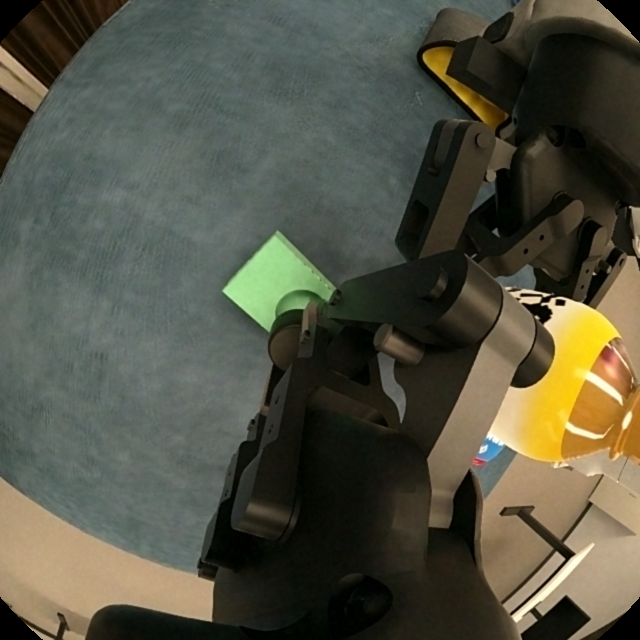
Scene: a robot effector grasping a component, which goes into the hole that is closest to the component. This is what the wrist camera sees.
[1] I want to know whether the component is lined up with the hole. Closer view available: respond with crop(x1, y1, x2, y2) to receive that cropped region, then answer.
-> crop(270, 260, 370, 360)
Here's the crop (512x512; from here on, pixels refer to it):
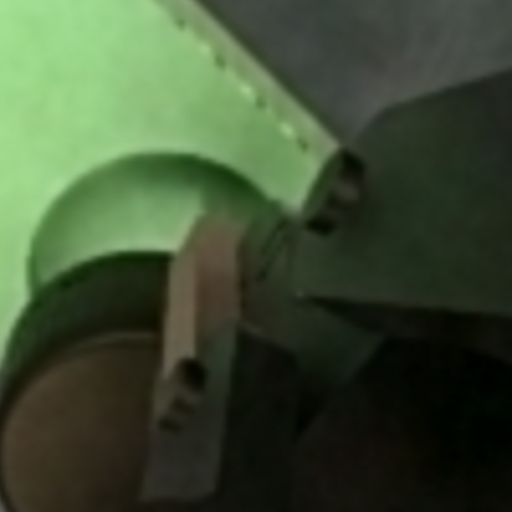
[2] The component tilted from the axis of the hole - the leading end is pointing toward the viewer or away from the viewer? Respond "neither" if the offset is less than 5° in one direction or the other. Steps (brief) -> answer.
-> Leading end at x=144, y=379
10 mm back along its center line: x=142, y=429
If it were straight, that would be at x=144, y=428
The difference has a component of 0.3 px away from the viewer
At about 9.07 px/mm, that's 0.3 / 9.07 = 0.0 mm
Its tail end leans asin(0.0 / 10) = 0° that way
Answer: neither
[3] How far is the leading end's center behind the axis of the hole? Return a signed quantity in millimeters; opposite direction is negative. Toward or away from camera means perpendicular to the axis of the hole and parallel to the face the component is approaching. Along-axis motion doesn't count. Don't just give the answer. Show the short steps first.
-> Leading end at x=144, y=379, hole at x=162, y=279
Gap along the axis ≈ 20.9 mm
Pushed straight in, it lands at x=144, y=292
Its miss has a component of 12.6 px away from the viewer
Scale that way ≈ 8.01 px/mm
Offset = 12.6 / 8.01 = 1.6 mm
Answer: 1.6
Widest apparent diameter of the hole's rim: 271 px
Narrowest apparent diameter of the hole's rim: 246 px
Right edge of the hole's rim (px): x=297, y=277
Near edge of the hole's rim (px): x=161, y=150
